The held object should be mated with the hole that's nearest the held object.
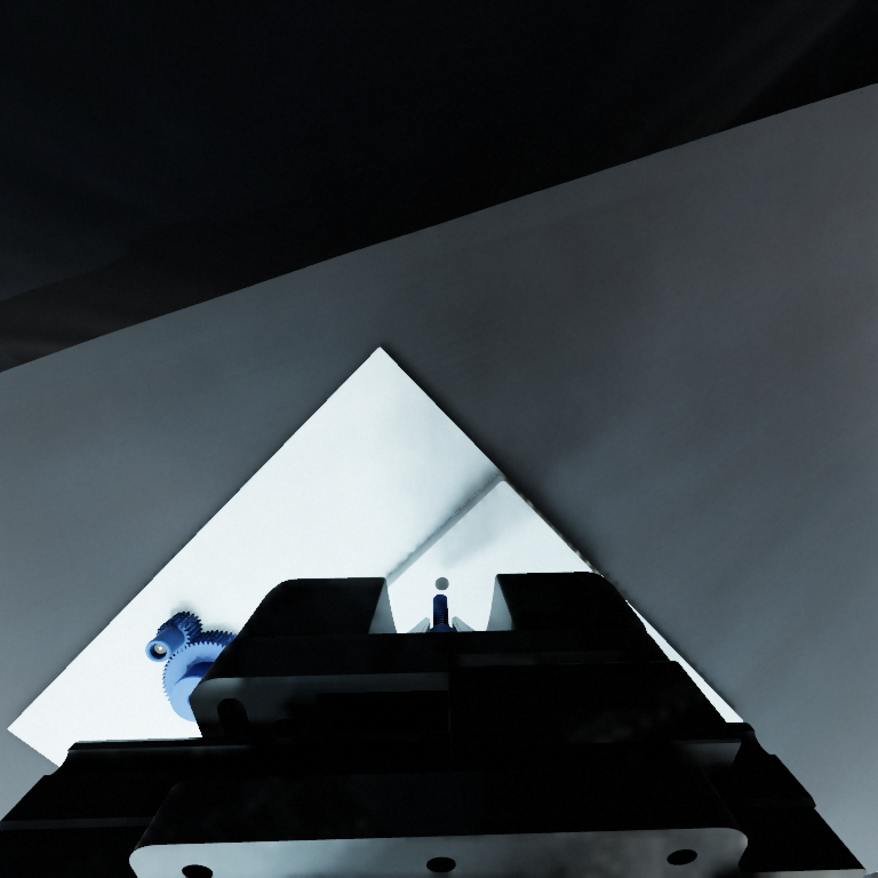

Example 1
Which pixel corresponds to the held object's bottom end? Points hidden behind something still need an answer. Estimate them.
(440, 599)
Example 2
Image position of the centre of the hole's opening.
(442, 583)
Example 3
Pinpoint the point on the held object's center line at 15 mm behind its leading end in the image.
(440, 623)
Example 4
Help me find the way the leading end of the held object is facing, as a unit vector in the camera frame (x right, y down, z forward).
[-0.02, -0.28, 0.96]
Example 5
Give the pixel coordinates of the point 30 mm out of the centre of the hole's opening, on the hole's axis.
(443, 619)
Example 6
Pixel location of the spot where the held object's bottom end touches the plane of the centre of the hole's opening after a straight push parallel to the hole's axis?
(439, 578)
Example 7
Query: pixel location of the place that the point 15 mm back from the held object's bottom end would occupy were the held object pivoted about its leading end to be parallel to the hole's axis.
(440, 619)
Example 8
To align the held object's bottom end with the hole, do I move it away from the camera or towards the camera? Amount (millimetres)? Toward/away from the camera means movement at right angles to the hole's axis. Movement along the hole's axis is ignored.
away, 3.6 mm
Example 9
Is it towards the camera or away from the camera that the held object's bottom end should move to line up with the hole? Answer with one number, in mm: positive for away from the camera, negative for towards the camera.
3.6
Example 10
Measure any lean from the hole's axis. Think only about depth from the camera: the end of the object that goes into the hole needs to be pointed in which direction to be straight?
Away from the camera
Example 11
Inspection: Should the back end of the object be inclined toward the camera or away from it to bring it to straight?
The back end should be inclined 9° toward the camera.
